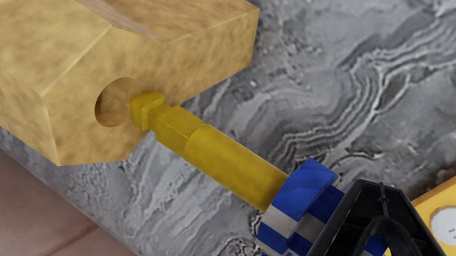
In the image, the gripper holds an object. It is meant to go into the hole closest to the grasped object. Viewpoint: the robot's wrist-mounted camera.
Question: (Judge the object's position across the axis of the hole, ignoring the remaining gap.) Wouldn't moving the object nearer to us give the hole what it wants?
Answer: Yes
